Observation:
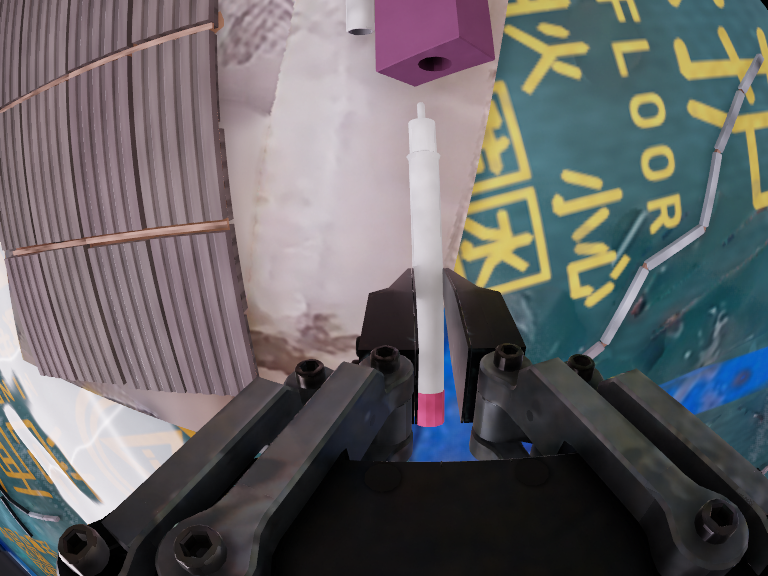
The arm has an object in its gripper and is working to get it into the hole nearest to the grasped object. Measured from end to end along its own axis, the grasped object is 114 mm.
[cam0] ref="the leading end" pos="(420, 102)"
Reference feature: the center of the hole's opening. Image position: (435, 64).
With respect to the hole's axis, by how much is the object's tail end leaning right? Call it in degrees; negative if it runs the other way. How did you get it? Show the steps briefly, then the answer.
Leading end at (420, 102)
50 mm back along its center line: (426, 237)
If it were straight, that would be at (424, 238)
The difference has a component of 2.6 px right
At about 2.91 px/mm, that's 2.6 / 2.91 = 0.9 mm
Its tail end leans asin(0.9 / 50) = 1° that way, so its leading end points left
Answer: 1

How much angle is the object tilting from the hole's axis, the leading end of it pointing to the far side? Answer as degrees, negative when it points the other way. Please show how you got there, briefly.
If it were straight, the object would be seen about 69° from end-on
It's seen about 64° from end-on
Its tail end leans 69 - 64 = 5° to the near side, so its leading end points to the far side
Answer: 5

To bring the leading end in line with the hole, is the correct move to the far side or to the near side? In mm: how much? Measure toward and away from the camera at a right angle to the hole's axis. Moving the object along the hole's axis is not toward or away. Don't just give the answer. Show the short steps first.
Leading end at (420, 102), hole at (435, 64)
Gap along the axis ≈ 15.3 mm
Pushed straight in, it lands at (419, 65)
Its miss has a component of 1.0 px to the far side
Scale that way ≈ 1.16 px/mm
Offset = 1.0 / 1.16 = 0.9 mm
Answer: Near side, 0.9 mm

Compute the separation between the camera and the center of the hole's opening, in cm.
15.5 cm

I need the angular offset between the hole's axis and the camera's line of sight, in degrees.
63 degrees

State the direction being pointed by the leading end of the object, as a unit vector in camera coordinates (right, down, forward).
[-0.03, -1.00, -0.01]

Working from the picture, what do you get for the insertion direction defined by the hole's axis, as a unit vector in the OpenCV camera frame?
[-0.02, -1.00, -0.09]

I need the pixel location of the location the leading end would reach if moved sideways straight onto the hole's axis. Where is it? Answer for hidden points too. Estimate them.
(437, 101)
